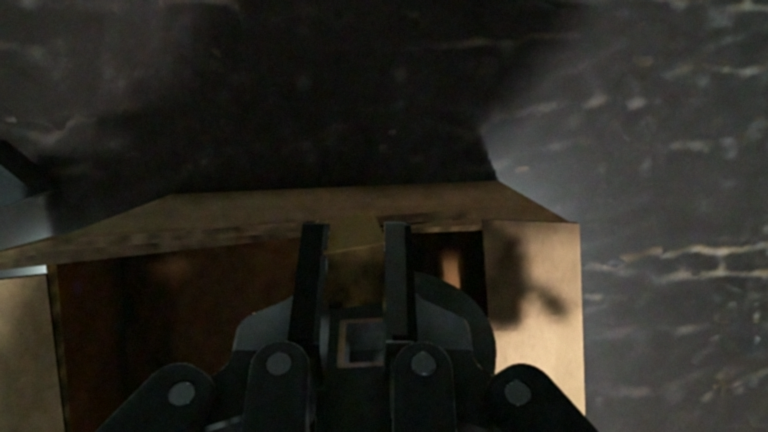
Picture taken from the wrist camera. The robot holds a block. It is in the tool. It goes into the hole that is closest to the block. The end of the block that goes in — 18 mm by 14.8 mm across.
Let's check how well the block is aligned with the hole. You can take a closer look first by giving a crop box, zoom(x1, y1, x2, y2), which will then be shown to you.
zoom(260, 210, 460, 410)
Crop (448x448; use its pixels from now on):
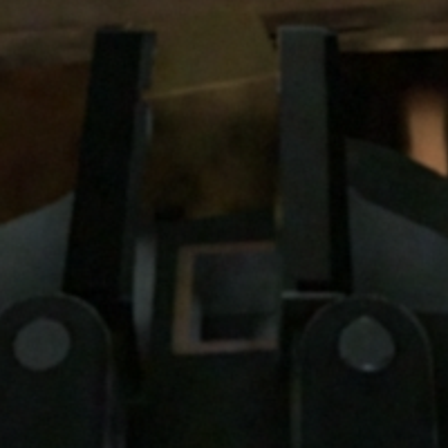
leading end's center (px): [204, 177]
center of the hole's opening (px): [262, 292]
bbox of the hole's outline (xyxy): [188, 246, 338, 342]
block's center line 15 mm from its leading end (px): [208, 79]
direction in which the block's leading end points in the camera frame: [-0.06, 0.83, 0.55]
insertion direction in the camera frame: [0.06, 0.83, 0.55]
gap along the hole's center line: 20.6 mm
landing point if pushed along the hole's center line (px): [218, 294]
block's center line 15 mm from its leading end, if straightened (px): [193, 80]
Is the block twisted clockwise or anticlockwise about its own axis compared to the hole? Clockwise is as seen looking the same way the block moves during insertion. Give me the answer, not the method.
anticlockwise
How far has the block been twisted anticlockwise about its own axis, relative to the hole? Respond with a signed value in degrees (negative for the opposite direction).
14
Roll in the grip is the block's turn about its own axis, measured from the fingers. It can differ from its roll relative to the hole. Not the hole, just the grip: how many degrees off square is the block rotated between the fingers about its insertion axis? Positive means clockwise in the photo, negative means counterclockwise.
-14°
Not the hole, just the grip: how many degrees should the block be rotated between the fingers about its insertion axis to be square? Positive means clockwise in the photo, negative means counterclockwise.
14°
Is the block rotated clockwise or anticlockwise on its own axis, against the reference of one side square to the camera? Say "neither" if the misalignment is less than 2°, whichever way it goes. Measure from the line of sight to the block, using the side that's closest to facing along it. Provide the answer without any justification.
anticlockwise
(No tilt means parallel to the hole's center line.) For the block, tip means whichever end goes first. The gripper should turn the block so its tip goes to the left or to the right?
So the tip goes to the right.
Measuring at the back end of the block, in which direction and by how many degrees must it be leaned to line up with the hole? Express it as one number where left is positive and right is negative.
+6°
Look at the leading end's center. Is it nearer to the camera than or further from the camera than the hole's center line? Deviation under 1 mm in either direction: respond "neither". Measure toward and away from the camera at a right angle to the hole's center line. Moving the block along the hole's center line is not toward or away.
neither
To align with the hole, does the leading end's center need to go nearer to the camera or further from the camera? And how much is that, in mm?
0.6 mm nearer
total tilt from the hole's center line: 7°
